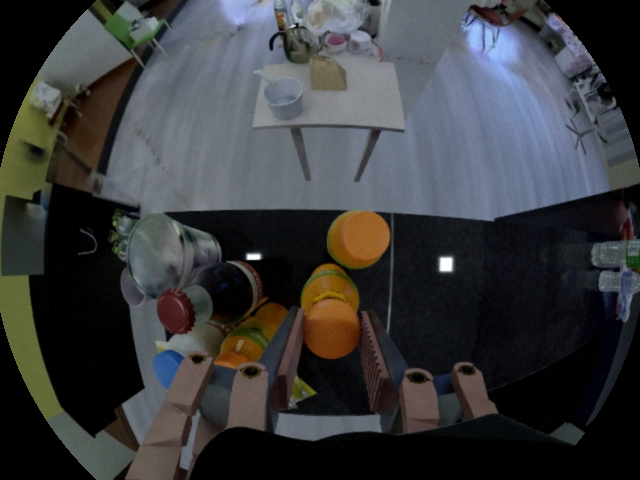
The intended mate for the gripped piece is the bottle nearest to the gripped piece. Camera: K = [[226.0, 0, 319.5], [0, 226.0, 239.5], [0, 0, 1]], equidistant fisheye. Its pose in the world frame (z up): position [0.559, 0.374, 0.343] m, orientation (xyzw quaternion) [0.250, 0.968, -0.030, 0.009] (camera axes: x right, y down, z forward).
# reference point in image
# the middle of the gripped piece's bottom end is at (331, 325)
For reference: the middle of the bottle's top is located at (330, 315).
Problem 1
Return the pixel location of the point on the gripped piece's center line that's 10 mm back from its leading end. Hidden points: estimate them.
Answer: (331, 329)

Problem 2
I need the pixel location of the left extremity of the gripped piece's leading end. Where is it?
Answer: (303, 326)

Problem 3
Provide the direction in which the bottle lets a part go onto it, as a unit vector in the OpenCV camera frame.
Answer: [0.03, 0.05, 1.00]

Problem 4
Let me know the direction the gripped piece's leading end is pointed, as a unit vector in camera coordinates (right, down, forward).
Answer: [0.03, 0.16, 0.99]

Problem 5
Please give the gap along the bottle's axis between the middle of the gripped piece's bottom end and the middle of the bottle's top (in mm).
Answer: 9.0 mm

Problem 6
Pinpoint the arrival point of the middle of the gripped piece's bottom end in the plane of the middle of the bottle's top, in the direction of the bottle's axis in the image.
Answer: (331, 321)

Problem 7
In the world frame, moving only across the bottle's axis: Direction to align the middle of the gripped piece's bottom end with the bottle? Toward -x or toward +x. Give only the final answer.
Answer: -x

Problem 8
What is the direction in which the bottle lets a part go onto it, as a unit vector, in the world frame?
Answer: [0.00, 0.00, -1.00]

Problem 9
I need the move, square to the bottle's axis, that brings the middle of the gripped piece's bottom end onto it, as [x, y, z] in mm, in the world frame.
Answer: [-1.8, -3.7, 0.0]

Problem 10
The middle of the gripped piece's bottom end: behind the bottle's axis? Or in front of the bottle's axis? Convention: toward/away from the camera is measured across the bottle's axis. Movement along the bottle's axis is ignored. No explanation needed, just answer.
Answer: behind

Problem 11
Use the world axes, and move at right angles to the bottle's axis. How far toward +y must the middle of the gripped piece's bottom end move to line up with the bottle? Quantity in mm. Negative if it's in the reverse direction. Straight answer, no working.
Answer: -3.7

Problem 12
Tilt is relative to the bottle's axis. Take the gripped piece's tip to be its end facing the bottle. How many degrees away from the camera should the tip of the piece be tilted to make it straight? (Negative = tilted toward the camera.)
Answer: -6°
